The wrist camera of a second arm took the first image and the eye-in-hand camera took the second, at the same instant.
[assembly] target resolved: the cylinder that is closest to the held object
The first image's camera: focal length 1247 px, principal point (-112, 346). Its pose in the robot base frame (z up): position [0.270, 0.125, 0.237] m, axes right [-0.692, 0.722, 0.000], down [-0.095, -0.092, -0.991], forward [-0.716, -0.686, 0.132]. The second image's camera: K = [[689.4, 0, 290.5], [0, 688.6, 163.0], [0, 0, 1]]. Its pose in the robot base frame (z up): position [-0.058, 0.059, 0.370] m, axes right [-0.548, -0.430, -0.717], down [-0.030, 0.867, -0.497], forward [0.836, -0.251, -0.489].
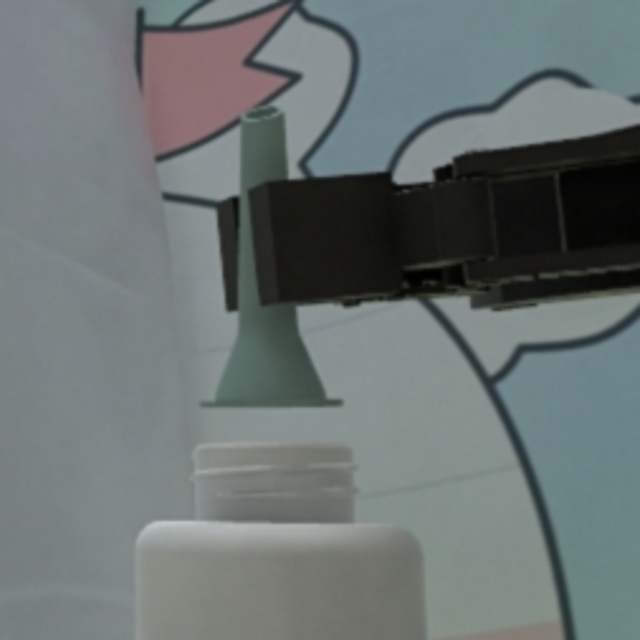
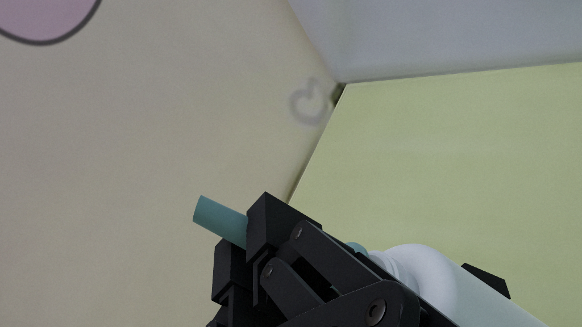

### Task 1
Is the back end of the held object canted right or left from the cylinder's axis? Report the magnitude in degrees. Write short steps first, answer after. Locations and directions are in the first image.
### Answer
Leading end at (269, 406)
30 mm back along its center line: (265, 216)
If it were straight, that would be at (262, 219)
The difference has a component of 2.9 px right
At about 6.58 px/mm, that's 2.9 / 6.58 = 0.4 mm
Its back end leans asin(0.4 / 30) = 1° that way, so its leading end points left
Answer: Right, 1°
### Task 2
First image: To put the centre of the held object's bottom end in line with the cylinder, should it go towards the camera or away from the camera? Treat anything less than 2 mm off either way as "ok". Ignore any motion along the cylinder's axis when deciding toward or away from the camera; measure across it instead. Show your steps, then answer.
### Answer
The first image: leading end at (269, 406), cylinder at (272, 444)
The second image: leading end at (342, 280), cylinder at (357, 289)
Let g be the gap along the axis, d the offset away from the first image's camera, and s the offset to the right in the first image
s ≈ -0.1 mm
In the first image it looks 5.9 mm out along the axis: 1.0 g - 0.05 d = 5.9
In the second image it looks 0.0 mm across the axis (down is positive): -0.59 d + 0.8 s = 0.0
Solving: g = 5.9 mm, d = -0.1 mm
Answer: ok
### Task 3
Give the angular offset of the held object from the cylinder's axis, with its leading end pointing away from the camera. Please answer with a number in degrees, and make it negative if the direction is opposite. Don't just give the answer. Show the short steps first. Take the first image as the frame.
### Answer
Leading end at (269, 406)
30 mm back along its center line: (265, 216)
If it were straight, that would be at (262, 219)
The difference has a component of 4.1 px towards the camera
At about 1.41 px/mm, that's 4.1 / 1.41 = 2.9 mm
Its back end leans asin(2.9 / 30) = 6° that way, so its leading end points away from the camera
Answer: 6
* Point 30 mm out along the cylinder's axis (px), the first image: (264, 256)
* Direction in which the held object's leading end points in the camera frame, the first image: [0.01, 1.00, -0.04]
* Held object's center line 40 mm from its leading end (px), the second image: (219, 219)
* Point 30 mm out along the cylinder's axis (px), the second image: (277, 241)
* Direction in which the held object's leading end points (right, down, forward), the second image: [0.78, 0.45, 0.43]
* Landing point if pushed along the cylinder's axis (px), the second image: (357, 289)
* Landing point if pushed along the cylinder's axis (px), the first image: (271, 444)
